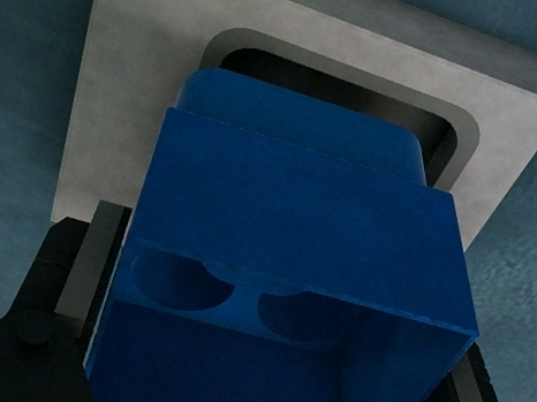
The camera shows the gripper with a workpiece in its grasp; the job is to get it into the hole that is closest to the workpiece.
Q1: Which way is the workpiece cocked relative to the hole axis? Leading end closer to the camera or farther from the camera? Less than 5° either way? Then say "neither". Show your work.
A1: Leading end at (273, 187)
50 mm back along its center line: (257, 356)
If it were straight, that would be at (234, 350)
The difference has a component of 1.7 px farther from the camera
At about 3.16 px/mm, that's 1.7 / 3.16 = 0.5 mm
Its rear end leans asin(0.5 / 50) = 1° that way, so its leading end points closer to the camera
Answer: neither
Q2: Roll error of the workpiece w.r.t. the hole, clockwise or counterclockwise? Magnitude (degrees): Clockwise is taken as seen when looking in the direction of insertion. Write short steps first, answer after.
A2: Across its leading end, its midline runs from (159, 152) to (381, 219)
Matched to the hole, that would run from (159, 154) to (382, 218)
So it's rolled about 1° clockwise
Answer: Clockwise, 1°
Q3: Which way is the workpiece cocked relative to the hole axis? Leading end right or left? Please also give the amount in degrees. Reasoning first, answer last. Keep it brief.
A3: Leading end at (273, 187)
50 mm back along its center line: (257, 356)
If it were straight, that would be at (234, 350)
The difference has a component of 23.4 px right
At about 5.09 px/mm, that's 23.4 / 5.09 = 4.6 mm
Its rear end leans asin(4.6 / 50) = 5° that way, so its leading end points left
Answer: Left, 5°
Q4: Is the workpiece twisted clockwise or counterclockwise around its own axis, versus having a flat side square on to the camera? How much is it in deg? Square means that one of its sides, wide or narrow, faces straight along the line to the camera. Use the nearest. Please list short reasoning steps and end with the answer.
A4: Across its leading end, its midline runs from (159, 152) to (381, 219)
Square to the camera, that would run from (156, 175) to (390, 198)
So it's rolled about 15° clockwise
Answer: Clockwise, 15°
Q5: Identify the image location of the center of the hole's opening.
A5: (307, 174)
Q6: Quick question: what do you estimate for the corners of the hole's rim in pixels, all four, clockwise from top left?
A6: (228, 37), (470, 126), (371, 285), (168, 215)
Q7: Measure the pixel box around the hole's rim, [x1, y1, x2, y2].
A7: [168, 37, 470, 285]
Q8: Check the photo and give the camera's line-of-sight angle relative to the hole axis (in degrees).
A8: 40°
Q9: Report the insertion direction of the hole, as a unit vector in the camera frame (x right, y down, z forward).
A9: [0.13, -0.58, 0.81]
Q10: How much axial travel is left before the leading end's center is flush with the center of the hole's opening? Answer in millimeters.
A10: 6.4 mm
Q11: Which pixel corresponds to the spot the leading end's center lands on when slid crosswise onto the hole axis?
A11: (304, 190)
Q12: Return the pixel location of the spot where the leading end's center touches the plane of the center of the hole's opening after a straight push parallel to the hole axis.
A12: (277, 171)
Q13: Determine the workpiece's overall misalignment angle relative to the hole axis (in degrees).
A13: 5°
